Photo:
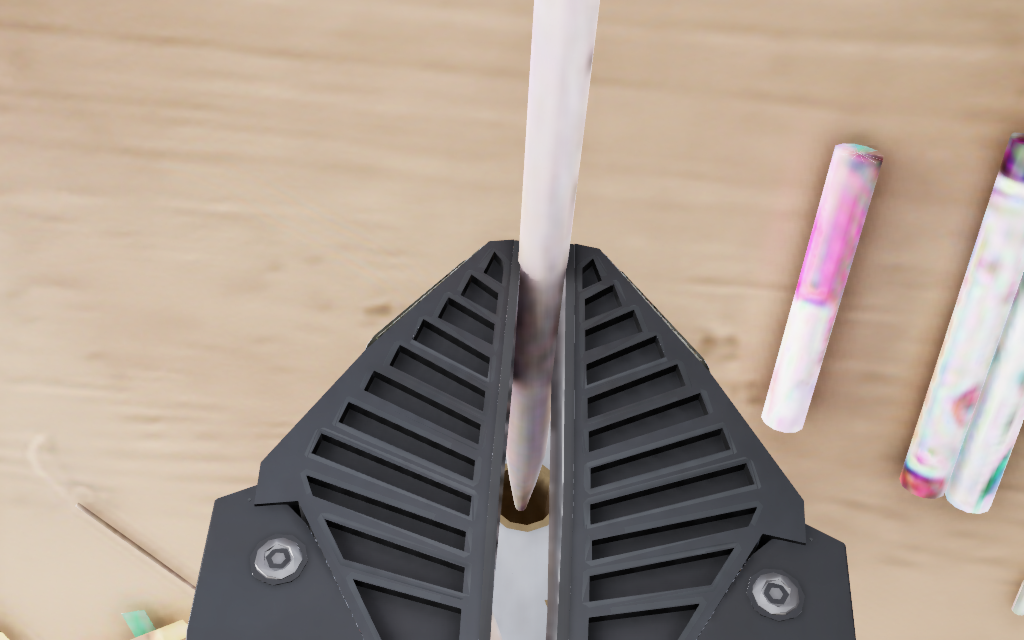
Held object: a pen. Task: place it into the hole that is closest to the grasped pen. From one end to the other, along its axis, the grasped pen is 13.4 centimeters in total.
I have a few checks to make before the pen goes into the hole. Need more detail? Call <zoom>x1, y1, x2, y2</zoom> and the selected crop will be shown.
<zoom>440, 420, 600, 580</zoom>
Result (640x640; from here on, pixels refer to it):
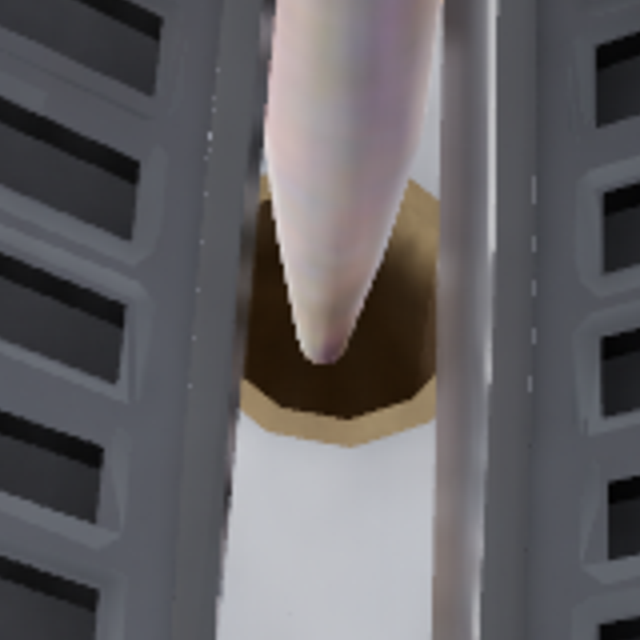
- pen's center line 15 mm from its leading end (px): (337, 191)
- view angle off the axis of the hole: 26.1 deg
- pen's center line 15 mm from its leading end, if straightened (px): (341, 190)
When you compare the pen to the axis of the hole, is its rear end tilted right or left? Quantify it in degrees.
0.6 deg left
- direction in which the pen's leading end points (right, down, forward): [-0.03, 0.57, 0.82]
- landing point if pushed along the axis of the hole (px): (322, 345)
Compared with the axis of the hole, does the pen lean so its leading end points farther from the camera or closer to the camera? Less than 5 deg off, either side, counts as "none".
none
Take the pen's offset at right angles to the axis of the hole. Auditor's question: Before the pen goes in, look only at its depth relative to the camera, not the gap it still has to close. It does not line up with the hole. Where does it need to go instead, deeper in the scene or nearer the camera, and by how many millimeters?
Deeper in the scene, 2.4 mm
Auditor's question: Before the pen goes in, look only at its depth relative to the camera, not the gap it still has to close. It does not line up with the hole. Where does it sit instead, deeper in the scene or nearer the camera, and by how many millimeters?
Nearer the camera, 2.4 mm
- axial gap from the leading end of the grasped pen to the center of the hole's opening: 0.3 mm
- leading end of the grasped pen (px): (322, 343)
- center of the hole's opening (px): (335, 299)
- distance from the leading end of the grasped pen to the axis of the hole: 2.4 mm
